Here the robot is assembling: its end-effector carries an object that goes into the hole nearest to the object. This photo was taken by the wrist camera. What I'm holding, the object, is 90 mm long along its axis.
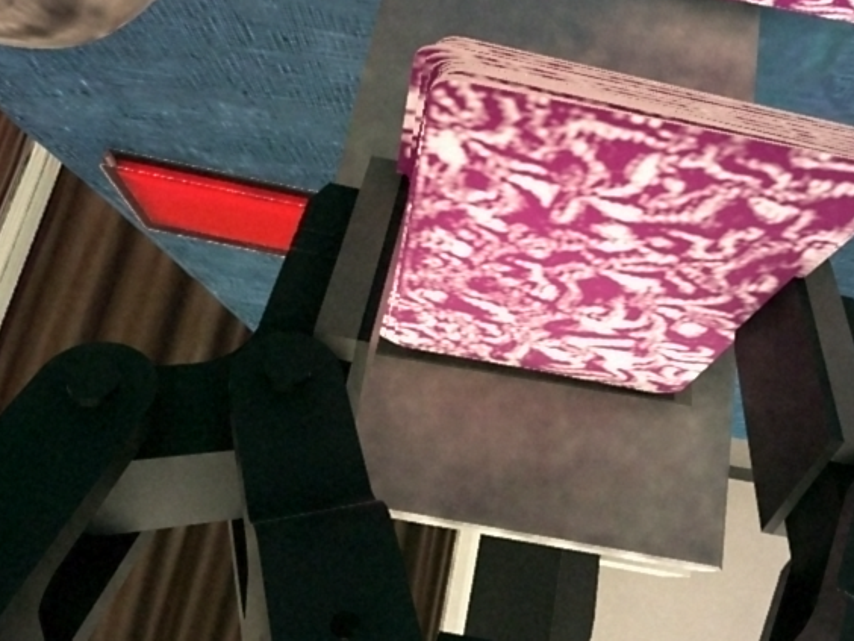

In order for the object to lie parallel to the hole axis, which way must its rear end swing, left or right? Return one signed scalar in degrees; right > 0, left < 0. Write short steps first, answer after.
Leading end at (523, 355)
50 mm back along its center line: (587, 247)
If it were straight, that would be at (565, 287)
The difference has a component of 24.1 px right
At about 6.53 px/mm, that's 24.1 / 6.53 = 3.7 mm
Its rear end leans asin(3.7 / 50) = 4° that way, so its leading end points left
Answer: -4
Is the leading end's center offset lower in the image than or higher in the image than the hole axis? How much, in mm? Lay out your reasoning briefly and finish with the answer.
Leading end at (523, 355), hole at (521, 354)
Gap along the axis ≈ 1.6 mm
Pushed straight in, it lands at (522, 356)
Its miss has a component of 2.6 px down in the image
Scale that way ≈ 4.92 px/mm
Offset = 2.6 / 4.92 = 0.5 mm
Answer: 0.5 mm lower
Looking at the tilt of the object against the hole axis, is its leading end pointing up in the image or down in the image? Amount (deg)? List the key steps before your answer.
Leading end at (523, 355)
50 mm back along its center line: (587, 247)
If it were straight, that would be at (565, 287)
The difference has a component of 41.8 px up in the image
At about 6.35 px/mm, that's 41.8 / 6.35 = 6.6 mm
Its rear end leans asin(6.6 / 50) = 8° that way, so its leading end points down in the image
Answer: 8° down
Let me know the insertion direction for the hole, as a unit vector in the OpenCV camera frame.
[-0.11, 0.35, 0.93]
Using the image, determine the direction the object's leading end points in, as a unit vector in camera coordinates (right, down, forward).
[-0.18, 0.47, 0.86]
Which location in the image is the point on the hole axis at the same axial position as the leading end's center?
(521, 352)
